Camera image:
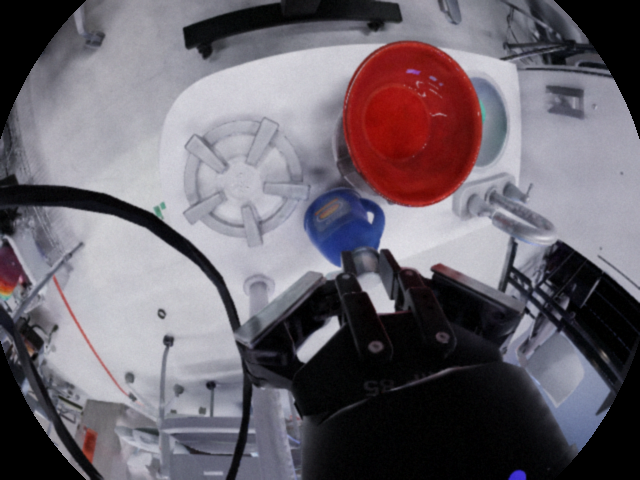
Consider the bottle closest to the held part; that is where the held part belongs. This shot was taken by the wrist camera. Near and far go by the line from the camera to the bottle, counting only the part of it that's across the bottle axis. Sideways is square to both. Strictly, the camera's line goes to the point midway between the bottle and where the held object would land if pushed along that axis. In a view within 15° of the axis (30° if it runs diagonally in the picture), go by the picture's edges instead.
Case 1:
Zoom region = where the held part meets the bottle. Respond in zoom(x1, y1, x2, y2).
zoom(290, 210, 390, 310)
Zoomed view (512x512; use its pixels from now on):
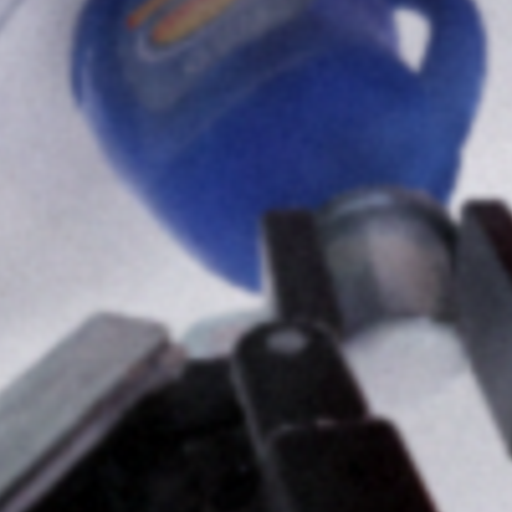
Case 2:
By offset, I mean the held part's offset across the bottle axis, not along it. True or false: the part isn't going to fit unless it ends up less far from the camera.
False
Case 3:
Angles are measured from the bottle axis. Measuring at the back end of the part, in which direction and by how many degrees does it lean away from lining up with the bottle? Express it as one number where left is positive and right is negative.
+16°
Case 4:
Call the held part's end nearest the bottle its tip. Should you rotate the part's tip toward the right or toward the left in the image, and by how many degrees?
Toward the left, 16°
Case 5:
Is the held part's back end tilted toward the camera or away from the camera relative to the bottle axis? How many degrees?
1° away
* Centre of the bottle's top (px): (352, 223)
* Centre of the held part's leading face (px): (375, 249)
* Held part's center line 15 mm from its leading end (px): (389, 320)
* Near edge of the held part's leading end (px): (336, 193)
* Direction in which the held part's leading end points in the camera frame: [0.01, -0.61, 0.79]
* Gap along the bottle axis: 11.4 mm
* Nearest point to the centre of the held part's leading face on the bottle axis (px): (378, 261)
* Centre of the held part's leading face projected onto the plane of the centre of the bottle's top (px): (349, 212)
